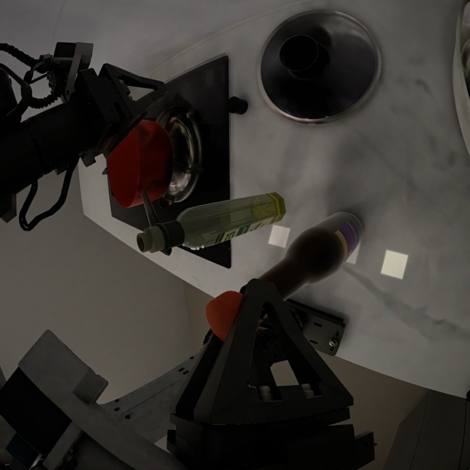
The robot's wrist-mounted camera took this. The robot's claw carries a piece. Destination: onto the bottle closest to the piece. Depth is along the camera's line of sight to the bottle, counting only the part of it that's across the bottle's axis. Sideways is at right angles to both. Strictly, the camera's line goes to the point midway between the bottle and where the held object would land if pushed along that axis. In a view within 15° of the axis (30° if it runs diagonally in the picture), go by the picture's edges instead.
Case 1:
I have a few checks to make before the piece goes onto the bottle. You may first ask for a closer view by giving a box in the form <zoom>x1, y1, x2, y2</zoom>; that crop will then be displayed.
<zoom>190, 230, 310, 350</zoom>
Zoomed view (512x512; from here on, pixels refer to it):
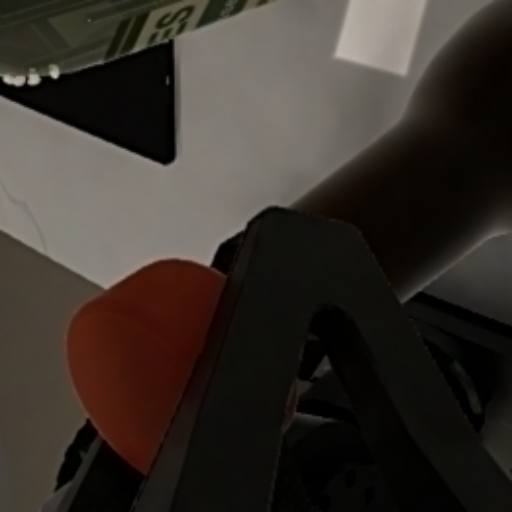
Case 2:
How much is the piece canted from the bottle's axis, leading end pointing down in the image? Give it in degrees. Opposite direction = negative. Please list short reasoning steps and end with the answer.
Leading end at [212, 350]
10 mm back along its center line: [162, 387]
If it were straight, that would be at [161, 385]
The difference has a component of 2.5 px down in the image
At about 7.59 px/mm, that's 2.5 / 7.59 = 0.3 mm
Its rear end leans asin(0.3 / 10) = 2° that way, so its leading end points up in the image
Final answer: -2
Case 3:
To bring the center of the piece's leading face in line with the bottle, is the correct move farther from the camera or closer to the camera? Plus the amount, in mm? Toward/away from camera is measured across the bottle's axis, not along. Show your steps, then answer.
Leading end at [212, 350], bottle at [263, 312]
Gap along the axis ≈ 17.2 mm
Pushed straight on, it lands at [288, 296]
Its miss has a component of 29.5 px closer to the camera
Scale that way ≈ 4.37 px/mm
Offset = 29.5 / 4.37 = 6.8 mm
Final answer: 6.8 mm farther
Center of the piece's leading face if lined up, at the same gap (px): [188, 365]
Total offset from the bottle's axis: 6.8 mm
